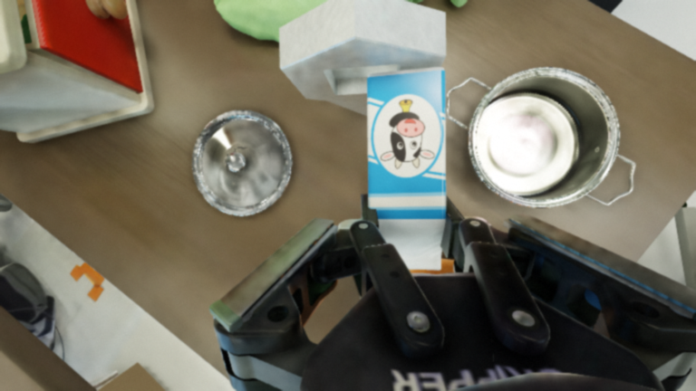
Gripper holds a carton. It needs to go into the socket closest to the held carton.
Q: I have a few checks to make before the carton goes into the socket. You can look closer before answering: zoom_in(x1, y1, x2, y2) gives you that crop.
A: zoom_in(250, 10, 570, 330)
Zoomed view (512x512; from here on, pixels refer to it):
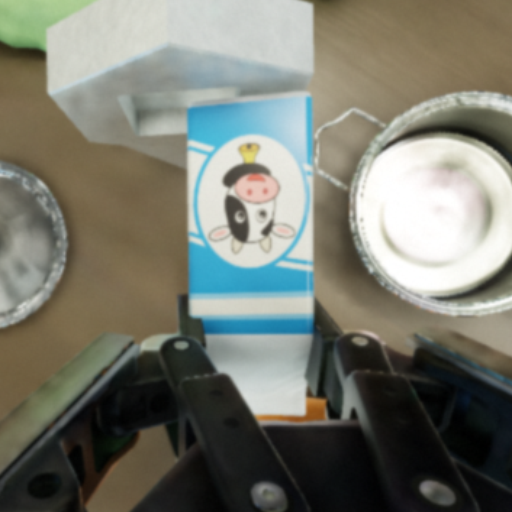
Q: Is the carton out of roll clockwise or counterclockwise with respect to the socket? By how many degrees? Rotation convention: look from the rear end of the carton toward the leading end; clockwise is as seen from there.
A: 4° counterclockwise
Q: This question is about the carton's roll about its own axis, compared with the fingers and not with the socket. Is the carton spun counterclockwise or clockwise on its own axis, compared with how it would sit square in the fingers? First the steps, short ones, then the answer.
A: Across its leading end, its midline runs from [193, 121] to [304, 112]
Square in the fingers, that would run from [193, 118] to [302, 116]
So it's rolled about 10° counterclockwise
Answer: Counterclockwise
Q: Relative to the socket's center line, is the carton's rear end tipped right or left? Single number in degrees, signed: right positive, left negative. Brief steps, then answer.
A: Leading end at [247, 117]
50 mm back along its center line: [248, 256]
If it were straight, that would be at [249, 256]
The difference has a component of 0.6 px left
At about 2.84 px/mm, that's 0.6 / 2.84 = 0.2 mm
Its rear end leans asin(0.2 / 50) = 0° that way
Answer: 0
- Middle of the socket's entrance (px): [181, 114]
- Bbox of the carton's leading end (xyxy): [186, 87, 311, 139]
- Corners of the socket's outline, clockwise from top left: [115, 95], [240, 86], [235, 130], [136, 136]
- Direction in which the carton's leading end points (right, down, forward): [-0.01, -1.00, 0.00]
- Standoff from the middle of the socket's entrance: 2.8 mm
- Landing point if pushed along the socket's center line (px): [247, 109]
